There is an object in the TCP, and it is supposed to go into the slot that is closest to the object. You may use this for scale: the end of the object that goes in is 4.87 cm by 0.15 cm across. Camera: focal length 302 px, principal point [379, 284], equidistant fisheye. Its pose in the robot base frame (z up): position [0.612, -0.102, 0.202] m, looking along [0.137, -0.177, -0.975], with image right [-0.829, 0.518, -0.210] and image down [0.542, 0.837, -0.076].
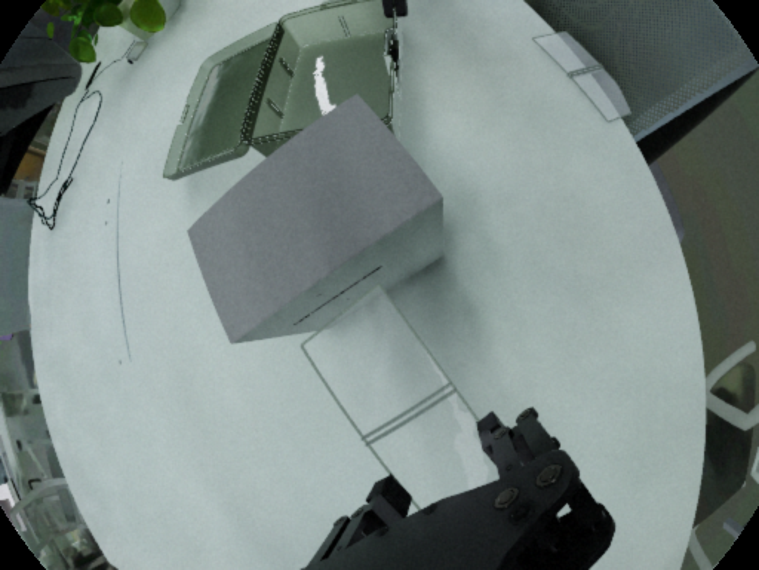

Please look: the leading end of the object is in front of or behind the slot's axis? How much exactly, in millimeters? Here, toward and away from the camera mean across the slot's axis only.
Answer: Unclear from this view: probably between 10.0 mm in front and 4.0 mm behind. I'd look again from closer, or from another side.
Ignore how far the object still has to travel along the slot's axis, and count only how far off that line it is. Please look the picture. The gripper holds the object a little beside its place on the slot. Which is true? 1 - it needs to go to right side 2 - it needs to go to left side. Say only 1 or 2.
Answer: 1
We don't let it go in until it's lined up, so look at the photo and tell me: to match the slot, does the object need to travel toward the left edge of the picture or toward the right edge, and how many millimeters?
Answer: Toward the right edge, 3.6 mm
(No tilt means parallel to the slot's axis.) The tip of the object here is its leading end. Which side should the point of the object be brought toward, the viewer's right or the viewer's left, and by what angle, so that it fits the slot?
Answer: The viewer's right, 3.5°
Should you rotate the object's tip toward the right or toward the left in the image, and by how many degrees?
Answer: Toward the right, 3.5°
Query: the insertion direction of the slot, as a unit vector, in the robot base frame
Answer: [0.00, -1.00, 0.00]
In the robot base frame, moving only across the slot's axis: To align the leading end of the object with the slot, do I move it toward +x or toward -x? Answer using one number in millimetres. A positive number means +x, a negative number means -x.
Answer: -3.6
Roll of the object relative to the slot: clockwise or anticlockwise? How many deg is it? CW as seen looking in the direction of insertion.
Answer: Anticlockwise, 2.2°
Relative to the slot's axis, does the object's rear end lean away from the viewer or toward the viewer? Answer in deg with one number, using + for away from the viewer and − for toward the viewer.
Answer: -4.4
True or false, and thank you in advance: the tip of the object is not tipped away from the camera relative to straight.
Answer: False
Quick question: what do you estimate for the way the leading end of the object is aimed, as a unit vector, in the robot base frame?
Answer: [0.08, -1.00, -0.05]
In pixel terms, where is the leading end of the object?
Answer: [337, 315]
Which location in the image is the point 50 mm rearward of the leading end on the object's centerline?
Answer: [401, 408]
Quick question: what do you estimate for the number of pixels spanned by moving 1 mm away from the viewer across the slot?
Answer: 0.5
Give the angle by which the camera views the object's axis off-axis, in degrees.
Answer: 76.3°
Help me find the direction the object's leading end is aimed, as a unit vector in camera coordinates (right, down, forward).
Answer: [-0.57, -0.78, 0.24]
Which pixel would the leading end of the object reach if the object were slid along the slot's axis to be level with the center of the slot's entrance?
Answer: [329, 301]
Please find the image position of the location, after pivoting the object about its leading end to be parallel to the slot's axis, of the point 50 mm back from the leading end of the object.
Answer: [395, 410]
